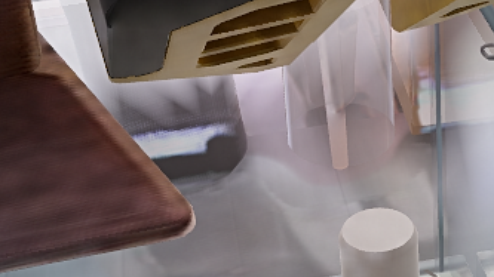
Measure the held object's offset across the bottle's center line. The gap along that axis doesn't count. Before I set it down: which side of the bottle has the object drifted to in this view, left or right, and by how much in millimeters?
Left, 4.6 millimeters

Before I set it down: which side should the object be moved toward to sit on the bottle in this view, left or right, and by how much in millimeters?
Right, 4.6 millimeters

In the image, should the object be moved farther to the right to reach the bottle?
Yes

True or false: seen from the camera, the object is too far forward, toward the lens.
False

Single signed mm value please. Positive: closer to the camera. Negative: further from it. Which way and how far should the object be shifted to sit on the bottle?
0.8

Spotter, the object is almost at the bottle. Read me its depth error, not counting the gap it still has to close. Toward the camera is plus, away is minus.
-0.8 mm

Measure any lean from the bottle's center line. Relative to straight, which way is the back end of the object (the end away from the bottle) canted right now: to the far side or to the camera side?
Camera side

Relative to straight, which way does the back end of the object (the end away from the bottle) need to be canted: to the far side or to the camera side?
Far side

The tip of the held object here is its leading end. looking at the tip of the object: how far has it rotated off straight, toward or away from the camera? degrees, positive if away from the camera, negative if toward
+4°
